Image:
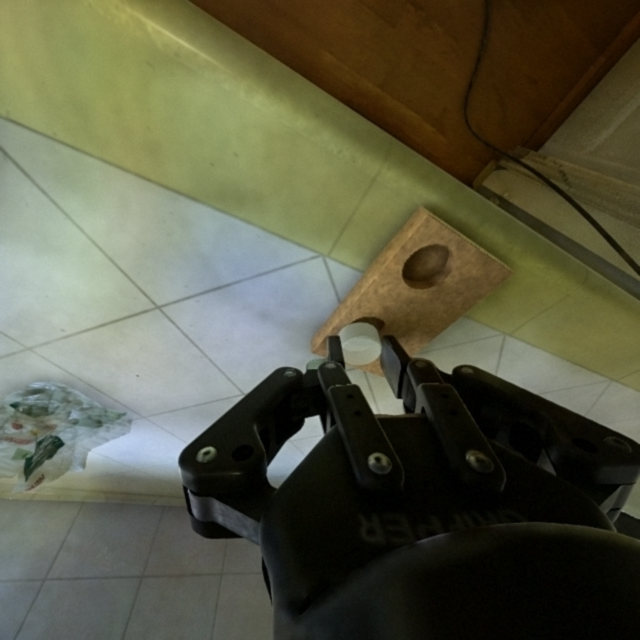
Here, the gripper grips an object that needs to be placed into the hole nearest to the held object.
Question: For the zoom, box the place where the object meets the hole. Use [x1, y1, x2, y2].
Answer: [310, 290, 420, 400]
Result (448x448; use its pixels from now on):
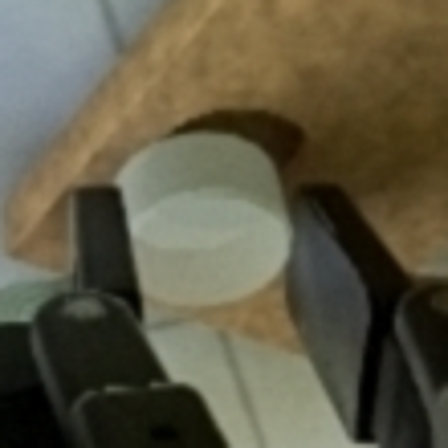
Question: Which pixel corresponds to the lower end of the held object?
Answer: (194, 194)
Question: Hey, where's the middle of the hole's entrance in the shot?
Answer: (228, 172)
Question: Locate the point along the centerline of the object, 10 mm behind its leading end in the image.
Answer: (203, 240)
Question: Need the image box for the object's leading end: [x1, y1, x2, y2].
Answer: [111, 132, 278, 249]
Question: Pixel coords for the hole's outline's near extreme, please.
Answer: (215, 111)
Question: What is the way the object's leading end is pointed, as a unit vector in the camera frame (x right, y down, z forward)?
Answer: [-0.03, -0.66, 0.75]
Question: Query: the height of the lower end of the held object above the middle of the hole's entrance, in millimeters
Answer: 0.7
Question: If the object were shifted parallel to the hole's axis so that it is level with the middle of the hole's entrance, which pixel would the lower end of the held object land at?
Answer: (193, 191)
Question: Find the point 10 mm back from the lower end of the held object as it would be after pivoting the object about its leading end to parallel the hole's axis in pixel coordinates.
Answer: (204, 241)
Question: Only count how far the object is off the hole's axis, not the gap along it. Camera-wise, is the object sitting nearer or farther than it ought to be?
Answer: farther
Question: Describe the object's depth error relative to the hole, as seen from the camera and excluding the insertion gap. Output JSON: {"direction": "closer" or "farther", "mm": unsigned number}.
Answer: {"direction": "farther", "mm": 2.6}
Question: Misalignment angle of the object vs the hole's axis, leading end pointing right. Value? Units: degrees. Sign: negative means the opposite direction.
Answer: 0.4
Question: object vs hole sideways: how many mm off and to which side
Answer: 5.9 mm, left
